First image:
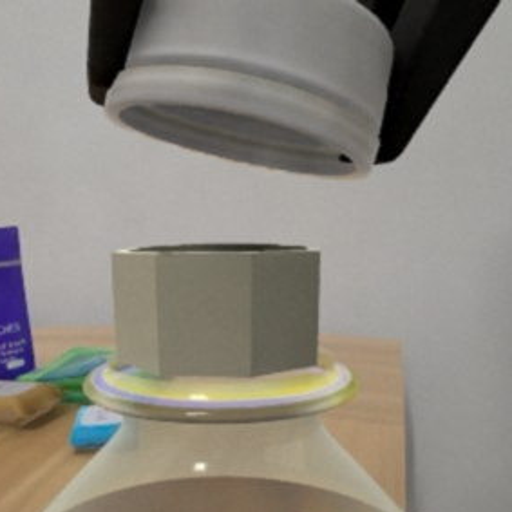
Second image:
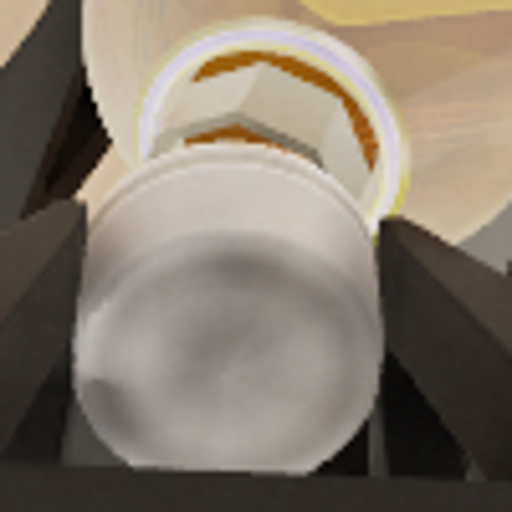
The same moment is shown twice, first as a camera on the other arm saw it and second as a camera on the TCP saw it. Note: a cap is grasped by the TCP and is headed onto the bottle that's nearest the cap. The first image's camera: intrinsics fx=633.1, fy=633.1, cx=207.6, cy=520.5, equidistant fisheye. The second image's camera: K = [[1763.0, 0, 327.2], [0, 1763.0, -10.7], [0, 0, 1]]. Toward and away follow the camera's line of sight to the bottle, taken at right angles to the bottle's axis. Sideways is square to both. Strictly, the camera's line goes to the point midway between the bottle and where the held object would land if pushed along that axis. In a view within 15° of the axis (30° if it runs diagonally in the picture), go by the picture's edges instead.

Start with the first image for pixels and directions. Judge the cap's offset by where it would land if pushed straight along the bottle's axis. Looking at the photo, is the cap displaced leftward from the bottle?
No
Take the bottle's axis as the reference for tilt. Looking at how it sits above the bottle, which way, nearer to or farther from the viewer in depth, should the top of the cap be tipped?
Toward the viewer
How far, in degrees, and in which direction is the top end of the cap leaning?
14° to the right
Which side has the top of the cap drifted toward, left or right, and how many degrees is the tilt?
Right, 14°
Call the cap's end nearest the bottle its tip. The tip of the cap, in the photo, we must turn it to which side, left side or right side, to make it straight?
right
